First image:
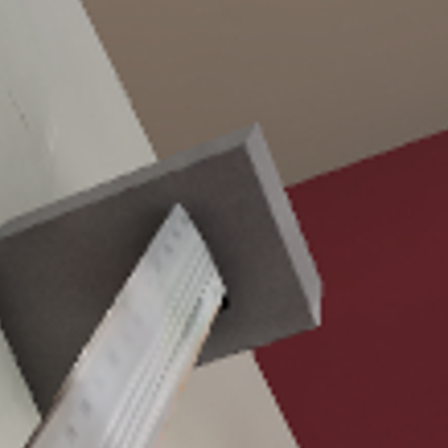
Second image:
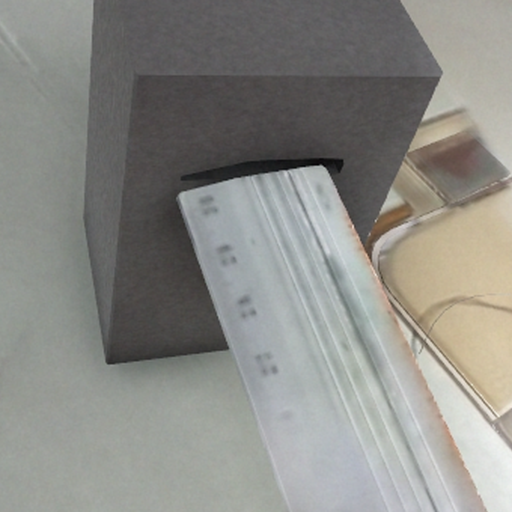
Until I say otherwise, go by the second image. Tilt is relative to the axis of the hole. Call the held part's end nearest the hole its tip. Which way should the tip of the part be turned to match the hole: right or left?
Right
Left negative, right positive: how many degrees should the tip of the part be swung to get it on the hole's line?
3°
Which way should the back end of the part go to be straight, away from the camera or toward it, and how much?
Toward the camera, 10 degrees.
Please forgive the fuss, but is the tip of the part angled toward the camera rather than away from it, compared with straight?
Yes
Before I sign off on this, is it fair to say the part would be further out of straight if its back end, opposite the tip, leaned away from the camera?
Yes
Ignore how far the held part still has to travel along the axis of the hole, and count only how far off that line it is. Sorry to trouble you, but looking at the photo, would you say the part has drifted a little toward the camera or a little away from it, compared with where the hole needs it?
toward
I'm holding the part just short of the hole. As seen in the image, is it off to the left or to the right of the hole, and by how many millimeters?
To the left, 2.6 mm
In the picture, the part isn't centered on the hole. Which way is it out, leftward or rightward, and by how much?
Leftward, 2.6 mm
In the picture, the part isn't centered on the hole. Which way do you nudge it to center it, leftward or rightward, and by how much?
Rightward, 2.6 mm
